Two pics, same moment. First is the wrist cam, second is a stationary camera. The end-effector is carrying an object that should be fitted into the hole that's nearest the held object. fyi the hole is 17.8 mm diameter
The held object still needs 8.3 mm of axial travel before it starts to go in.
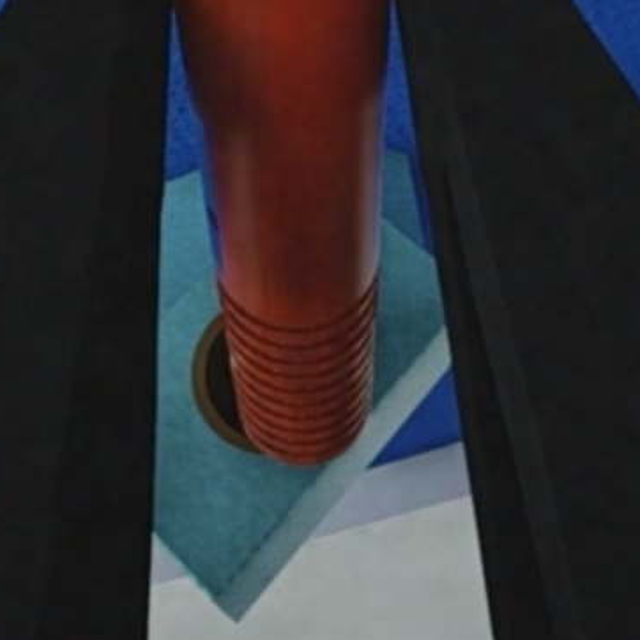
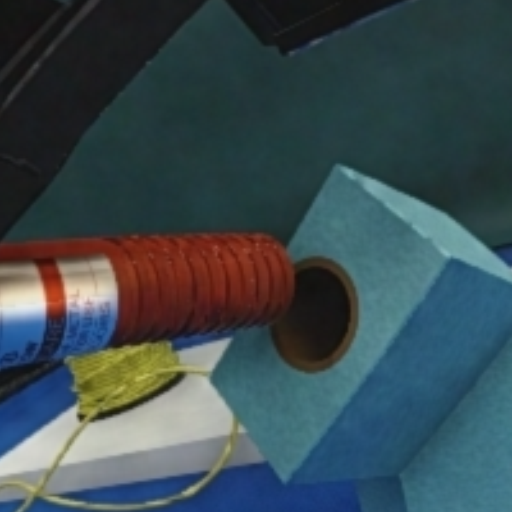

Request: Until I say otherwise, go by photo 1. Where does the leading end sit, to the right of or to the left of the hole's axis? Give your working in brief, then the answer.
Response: Leading end at (304, 401), hole at (269, 371)
Gap along the axis ≈ 8.3 mm
Pushed straight in, it lands at (305, 416)
Its miss has a component of 35.1 px right
Scale that way ≈ 7.39 px/mm
Offset = 35.1 / 7.39 = 4.7 mm
So: right
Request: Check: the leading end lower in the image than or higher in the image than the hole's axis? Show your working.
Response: Leading end at (304, 401), hole at (269, 371)
Gap along the axis ≈ 8.3 mm
Pushed straight in, it lands at (305, 416)
Its miss has a component of 45.3 px toward the bottom of the picture
Scale that way ≈ 7.6 px/mm
Offset = 45.3 / 7.6 = 6.0 mm
So: lower
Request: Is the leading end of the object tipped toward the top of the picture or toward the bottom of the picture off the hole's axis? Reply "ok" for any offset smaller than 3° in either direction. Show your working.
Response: Leading end at (304, 401)
50 mm back along its center line: (292, 173)
If it were straight, that would be at (293, 267)
The difference has a component of 98.0 px toward the top of the picture
At about 10.33 px/mm, that's 98.0 / 10.33 = 9.5 mm
Its back end leans asin(9.5 / 50) = 11° that way, so its leading end points toward the bottom of the picture
So: down
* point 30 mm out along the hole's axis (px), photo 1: (257, 302)
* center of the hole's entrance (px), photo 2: (311, 314)
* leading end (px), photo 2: (262, 279)
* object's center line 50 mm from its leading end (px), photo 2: (18, 303)
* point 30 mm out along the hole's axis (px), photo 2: (190, 294)
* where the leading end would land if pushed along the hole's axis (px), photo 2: (291, 285)
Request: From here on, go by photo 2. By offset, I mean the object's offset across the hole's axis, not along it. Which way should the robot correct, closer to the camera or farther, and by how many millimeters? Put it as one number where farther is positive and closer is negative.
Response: -6.1 mm
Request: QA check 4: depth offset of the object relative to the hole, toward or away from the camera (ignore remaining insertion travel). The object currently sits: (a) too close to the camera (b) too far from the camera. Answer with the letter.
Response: b
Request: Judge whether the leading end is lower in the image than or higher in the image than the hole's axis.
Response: higher
